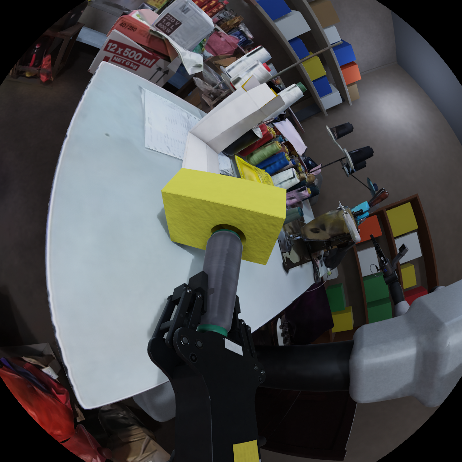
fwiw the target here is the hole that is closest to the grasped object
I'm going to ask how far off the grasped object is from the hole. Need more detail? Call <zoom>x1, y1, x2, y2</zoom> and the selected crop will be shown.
<zoom>110, 210, 290, 390</zoom>
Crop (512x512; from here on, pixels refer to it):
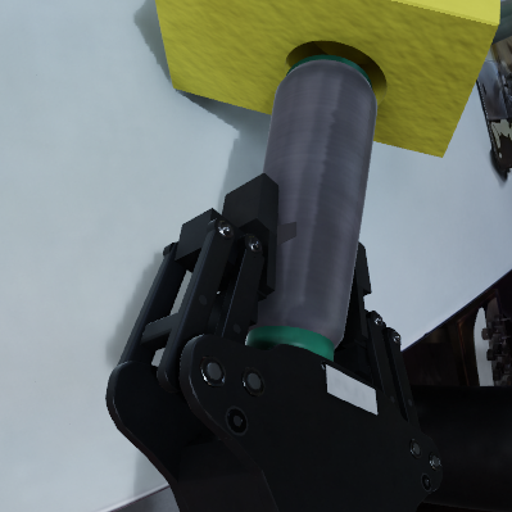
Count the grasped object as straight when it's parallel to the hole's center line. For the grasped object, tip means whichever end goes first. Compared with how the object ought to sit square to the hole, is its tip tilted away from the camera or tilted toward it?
Away from the camera
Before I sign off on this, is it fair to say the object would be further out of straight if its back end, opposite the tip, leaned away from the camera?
No
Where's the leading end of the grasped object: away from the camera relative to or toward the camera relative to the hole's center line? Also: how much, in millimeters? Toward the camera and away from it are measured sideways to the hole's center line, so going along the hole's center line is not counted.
0 mm
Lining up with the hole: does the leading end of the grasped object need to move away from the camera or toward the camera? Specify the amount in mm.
0 mm
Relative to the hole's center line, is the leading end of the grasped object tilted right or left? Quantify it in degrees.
7.0 degrees left
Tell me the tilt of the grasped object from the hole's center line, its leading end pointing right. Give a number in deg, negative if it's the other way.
-7.0
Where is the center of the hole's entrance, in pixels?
[334, 79]
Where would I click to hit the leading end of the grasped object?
[328, 90]
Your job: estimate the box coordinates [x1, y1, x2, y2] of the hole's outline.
[284, 40, 387, 114]
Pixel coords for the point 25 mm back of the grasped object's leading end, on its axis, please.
[321, 136]
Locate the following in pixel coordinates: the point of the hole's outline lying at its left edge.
[284, 62]
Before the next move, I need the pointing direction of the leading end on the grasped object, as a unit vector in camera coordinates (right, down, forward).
[0.08, -0.62, 0.78]
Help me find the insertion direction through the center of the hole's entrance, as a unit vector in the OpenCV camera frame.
[0.23, -0.70, 0.68]
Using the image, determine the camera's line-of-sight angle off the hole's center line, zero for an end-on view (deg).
49.6
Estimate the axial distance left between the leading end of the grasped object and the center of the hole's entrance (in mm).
6
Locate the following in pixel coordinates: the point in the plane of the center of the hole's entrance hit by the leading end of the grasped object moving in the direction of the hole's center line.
[331, 78]
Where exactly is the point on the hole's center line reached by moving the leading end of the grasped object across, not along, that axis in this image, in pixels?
[330, 91]
